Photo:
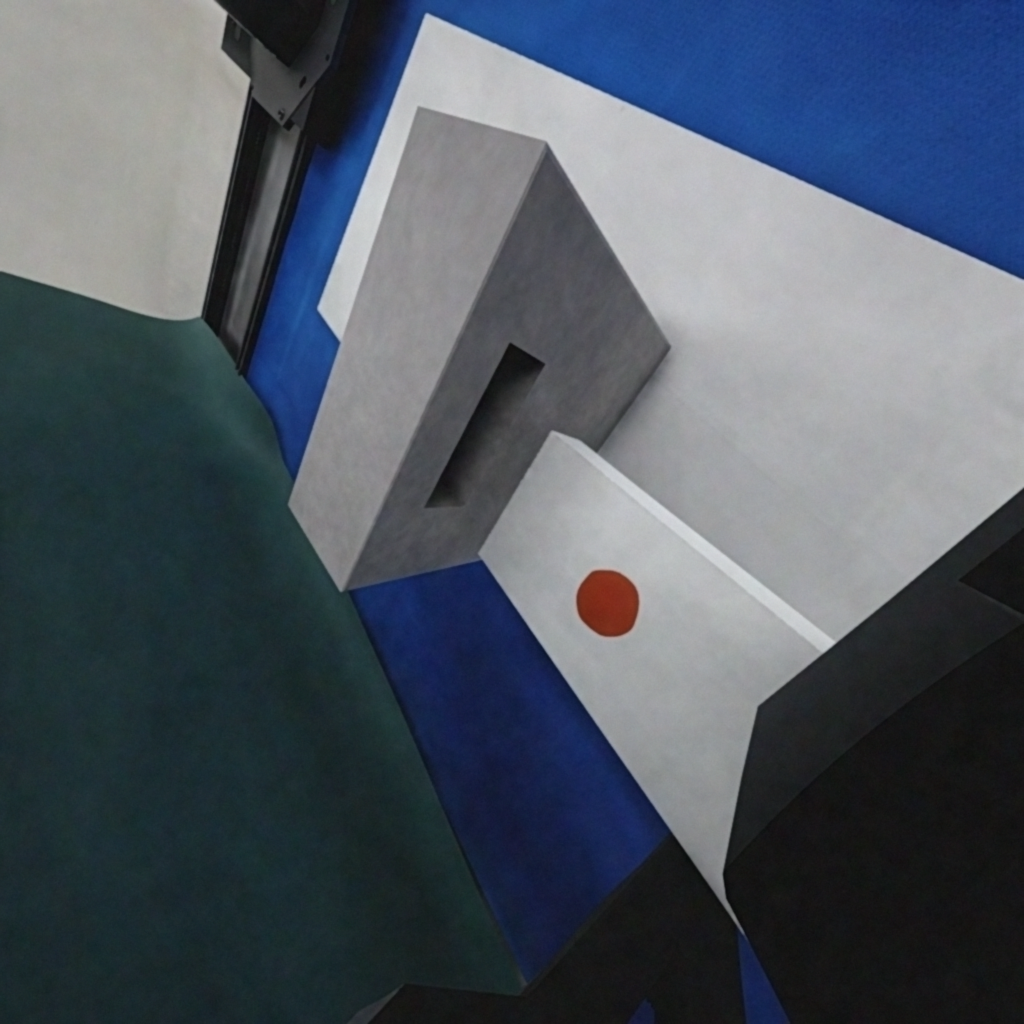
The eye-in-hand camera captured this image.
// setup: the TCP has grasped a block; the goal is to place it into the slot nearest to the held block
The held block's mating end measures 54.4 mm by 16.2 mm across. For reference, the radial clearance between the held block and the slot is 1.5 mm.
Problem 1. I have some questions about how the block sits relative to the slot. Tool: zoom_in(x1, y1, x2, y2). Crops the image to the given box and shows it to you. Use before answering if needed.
zoom_in(330, 240, 890, 800)
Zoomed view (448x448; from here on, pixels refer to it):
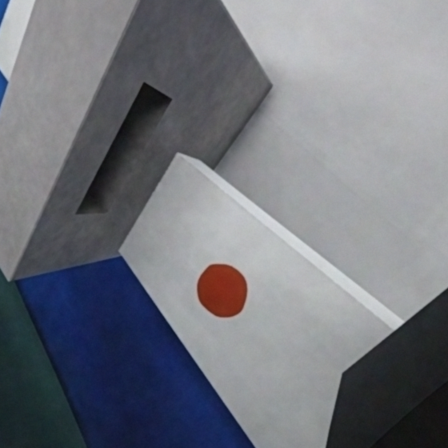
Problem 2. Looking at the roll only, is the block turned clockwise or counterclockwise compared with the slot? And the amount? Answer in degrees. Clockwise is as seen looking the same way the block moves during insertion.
2° counterclockwise
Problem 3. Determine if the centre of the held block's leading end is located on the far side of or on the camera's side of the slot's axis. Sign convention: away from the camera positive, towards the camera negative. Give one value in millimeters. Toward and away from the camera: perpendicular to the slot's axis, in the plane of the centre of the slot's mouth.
25
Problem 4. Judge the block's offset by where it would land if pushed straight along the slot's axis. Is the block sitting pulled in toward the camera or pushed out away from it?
Pushed out away from the camera, 25 mm.
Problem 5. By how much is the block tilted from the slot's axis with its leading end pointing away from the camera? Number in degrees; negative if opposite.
10
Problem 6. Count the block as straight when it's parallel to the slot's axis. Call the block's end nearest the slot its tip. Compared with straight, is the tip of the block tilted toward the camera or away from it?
The tip is tilted 10° away from the camera.
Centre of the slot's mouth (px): (122, 158)
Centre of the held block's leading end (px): (157, 207)
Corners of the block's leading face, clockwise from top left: (177, 152), (199, 160), (141, 249), (118, 250)
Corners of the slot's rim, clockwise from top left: (143, 81), (172, 99), (106, 213), (75, 214)
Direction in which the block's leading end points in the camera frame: [-0.53, -0.62, 0.57]
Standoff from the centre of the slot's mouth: 15 mm
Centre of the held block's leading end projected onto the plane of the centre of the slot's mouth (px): (137, 188)
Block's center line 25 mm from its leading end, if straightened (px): (196, 243)
